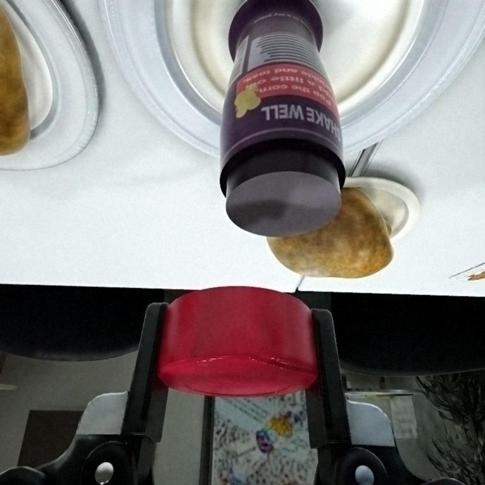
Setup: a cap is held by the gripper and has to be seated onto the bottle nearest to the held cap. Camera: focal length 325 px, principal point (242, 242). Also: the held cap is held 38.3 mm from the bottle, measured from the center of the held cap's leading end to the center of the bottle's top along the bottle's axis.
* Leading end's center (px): (238, 319)
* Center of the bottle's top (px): (282, 209)
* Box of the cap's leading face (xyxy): [165, 285, 311, 343]
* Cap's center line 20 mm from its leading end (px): (237, 381)
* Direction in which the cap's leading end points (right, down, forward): [0.01, -0.81, 0.58]
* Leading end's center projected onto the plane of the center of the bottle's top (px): (240, 224)
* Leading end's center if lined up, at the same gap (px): (287, 311)
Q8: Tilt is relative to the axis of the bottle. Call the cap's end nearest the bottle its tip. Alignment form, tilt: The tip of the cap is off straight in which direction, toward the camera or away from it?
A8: The tip is off straight by 7° away from the camera.
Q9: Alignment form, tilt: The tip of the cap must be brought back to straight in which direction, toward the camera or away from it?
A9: The tip must be brought back 7° toward the camera.
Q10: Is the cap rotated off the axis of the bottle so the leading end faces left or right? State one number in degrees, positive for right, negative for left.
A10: -1
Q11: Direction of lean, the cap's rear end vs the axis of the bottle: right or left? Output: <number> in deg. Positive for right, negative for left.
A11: 1
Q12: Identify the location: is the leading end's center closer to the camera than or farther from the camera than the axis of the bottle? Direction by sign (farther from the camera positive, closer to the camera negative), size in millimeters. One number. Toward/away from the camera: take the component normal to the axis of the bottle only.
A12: 10.1
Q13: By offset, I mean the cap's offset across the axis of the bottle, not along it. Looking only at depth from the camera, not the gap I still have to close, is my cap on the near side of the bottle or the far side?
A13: It's on the far side.
